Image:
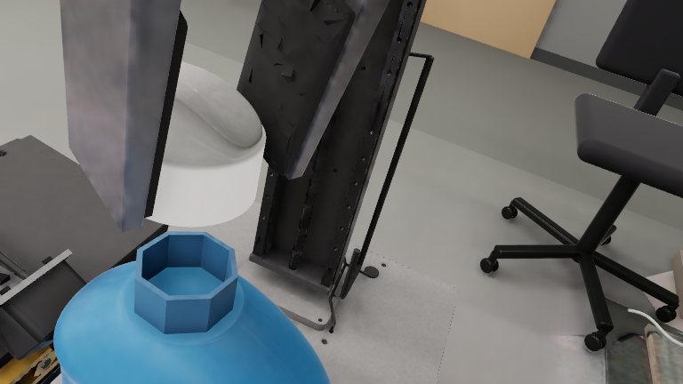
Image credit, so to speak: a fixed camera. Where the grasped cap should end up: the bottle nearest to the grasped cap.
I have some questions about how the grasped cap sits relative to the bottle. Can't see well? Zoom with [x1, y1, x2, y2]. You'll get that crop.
[0, 0, 380, 380]
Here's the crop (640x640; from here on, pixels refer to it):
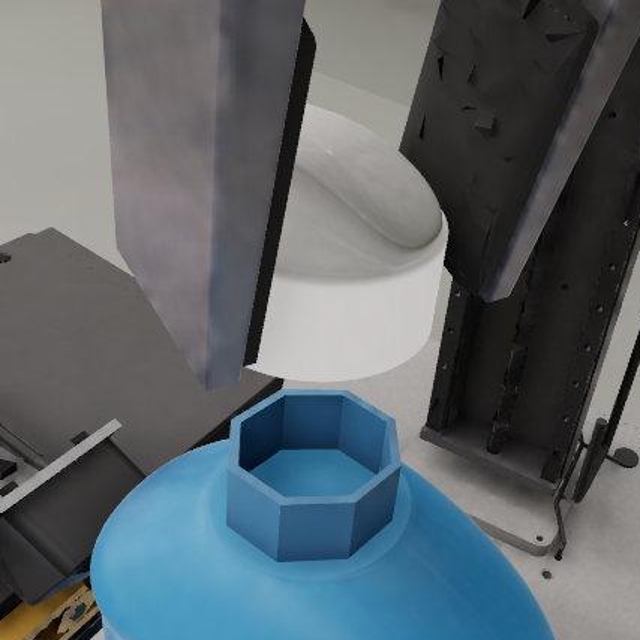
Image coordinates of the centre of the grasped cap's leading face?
(319, 310)
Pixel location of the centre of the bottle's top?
(316, 442)
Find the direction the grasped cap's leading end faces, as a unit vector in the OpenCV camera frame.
[-0.21, 0.81, 0.55]
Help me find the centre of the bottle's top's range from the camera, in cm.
14.1 cm
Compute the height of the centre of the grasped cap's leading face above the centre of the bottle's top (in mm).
23
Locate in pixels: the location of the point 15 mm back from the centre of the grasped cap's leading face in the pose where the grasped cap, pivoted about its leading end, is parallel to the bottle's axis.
(326, 218)
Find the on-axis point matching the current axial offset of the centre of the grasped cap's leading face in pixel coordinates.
(327, 323)
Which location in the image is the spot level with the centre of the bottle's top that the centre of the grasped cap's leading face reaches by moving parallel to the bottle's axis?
(309, 429)
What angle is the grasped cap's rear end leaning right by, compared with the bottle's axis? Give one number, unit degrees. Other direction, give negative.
-1
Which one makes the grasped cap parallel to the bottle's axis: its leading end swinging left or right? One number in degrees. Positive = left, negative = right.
1
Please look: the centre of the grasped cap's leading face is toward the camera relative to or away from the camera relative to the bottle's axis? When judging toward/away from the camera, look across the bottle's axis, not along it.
Away
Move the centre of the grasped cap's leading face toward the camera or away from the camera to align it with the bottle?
Toward
